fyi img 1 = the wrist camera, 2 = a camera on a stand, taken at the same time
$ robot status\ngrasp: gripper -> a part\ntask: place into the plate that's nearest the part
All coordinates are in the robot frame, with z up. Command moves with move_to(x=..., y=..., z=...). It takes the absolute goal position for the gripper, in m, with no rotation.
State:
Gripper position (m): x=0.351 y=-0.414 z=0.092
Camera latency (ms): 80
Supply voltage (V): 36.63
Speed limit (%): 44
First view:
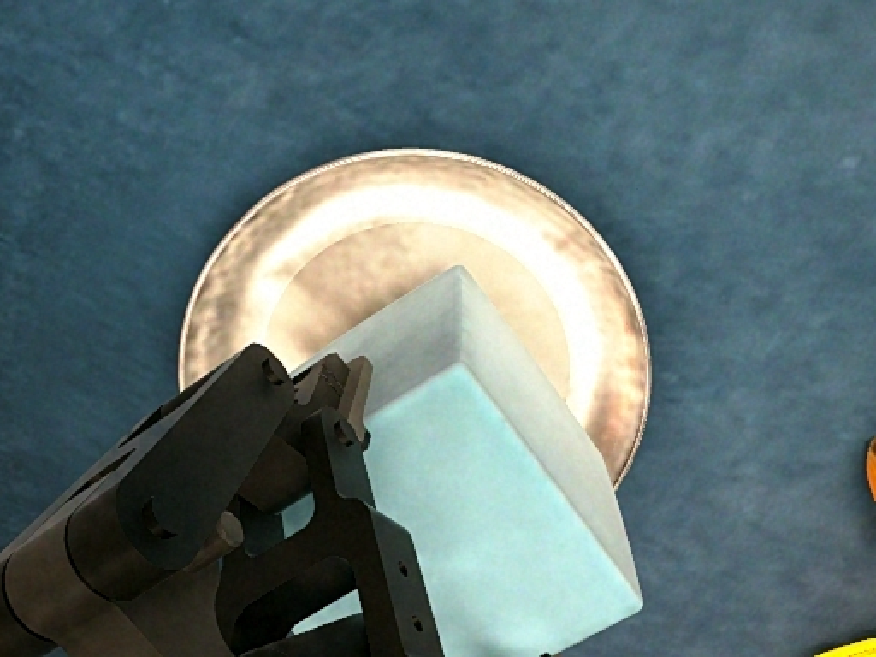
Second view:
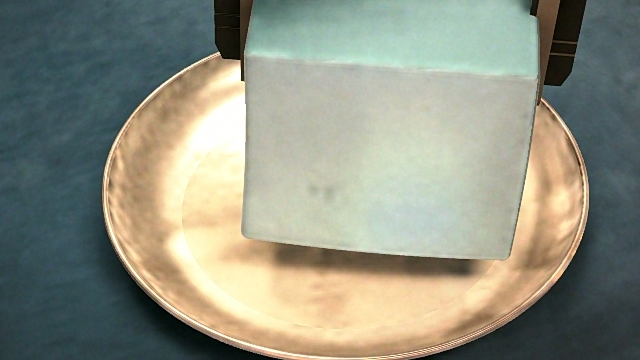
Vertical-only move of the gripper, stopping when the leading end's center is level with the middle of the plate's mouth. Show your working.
Now at x=0.351 y=-0.414 z=0.092
Move by x=0.000 y=0.000 z=-0.005
x: 0.351 + 0.000 = 0.351
y: -0.414 + 0.000 = -0.414
z: 0.092 - 0.005 = 0.087
=> move_to(x=0.351, y=-0.414, z=0.087)
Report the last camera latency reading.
80 ms
